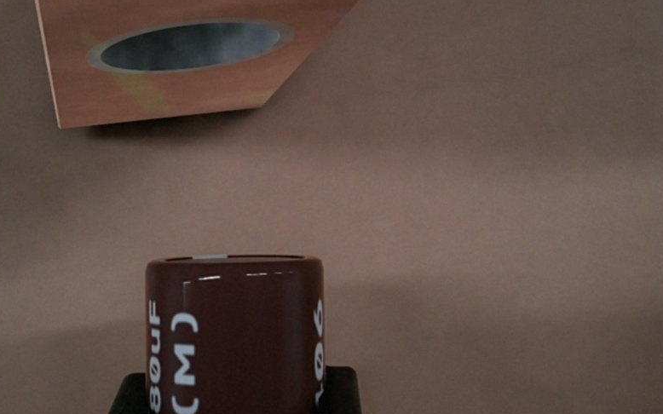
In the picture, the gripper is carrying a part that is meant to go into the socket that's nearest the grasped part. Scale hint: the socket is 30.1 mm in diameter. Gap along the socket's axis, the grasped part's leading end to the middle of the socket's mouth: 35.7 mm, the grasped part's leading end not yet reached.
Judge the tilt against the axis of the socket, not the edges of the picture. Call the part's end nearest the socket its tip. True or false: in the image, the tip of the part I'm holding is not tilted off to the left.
True

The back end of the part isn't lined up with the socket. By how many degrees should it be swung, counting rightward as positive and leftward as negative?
+7.2°

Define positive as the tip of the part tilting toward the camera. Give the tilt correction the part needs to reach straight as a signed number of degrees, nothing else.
-3.8

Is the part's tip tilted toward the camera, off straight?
Yes.
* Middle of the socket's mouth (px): (191, 48)
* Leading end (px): (234, 258)
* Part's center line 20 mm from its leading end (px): (236, 382)
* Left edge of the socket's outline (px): (101, 59)
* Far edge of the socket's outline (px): (194, 67)
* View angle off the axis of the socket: 76.3°
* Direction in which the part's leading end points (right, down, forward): [-0.02, -1.00, 0.07]
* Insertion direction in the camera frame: [-0.15, -0.98, 0.12]
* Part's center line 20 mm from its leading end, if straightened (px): (252, 381)
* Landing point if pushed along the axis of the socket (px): (205, 46)
